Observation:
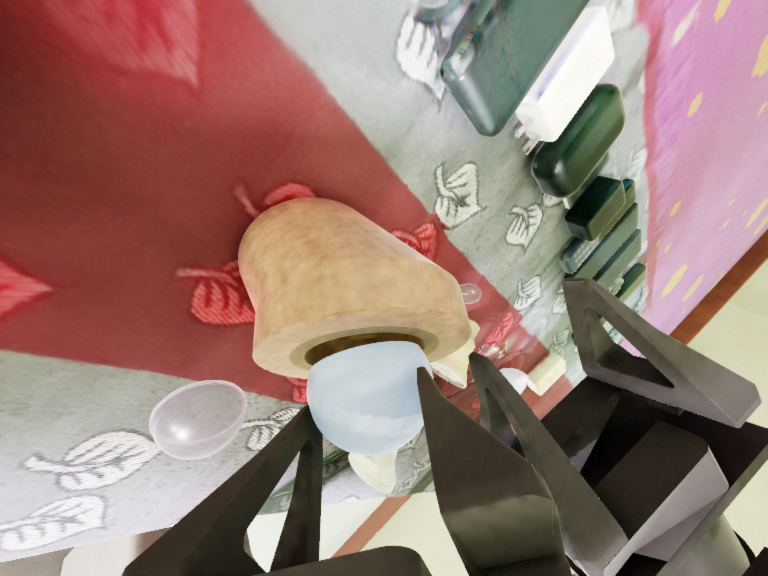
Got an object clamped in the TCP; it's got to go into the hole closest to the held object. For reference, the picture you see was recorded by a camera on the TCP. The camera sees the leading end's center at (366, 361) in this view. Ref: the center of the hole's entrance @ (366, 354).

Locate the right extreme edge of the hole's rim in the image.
(425, 347)
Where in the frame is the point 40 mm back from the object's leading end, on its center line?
(383, 448)
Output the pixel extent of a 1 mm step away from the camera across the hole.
0.6
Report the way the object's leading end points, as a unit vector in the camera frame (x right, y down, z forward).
[-0.22, -0.86, 0.46]
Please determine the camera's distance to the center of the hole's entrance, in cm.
16.3 cm
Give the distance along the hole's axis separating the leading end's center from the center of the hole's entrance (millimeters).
4.2 mm
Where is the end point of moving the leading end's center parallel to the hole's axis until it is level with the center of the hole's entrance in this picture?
(365, 353)
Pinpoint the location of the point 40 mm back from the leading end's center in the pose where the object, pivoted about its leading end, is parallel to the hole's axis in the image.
(375, 449)
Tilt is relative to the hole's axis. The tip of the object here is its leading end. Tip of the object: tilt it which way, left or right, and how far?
6° to the right
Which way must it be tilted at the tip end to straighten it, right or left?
right
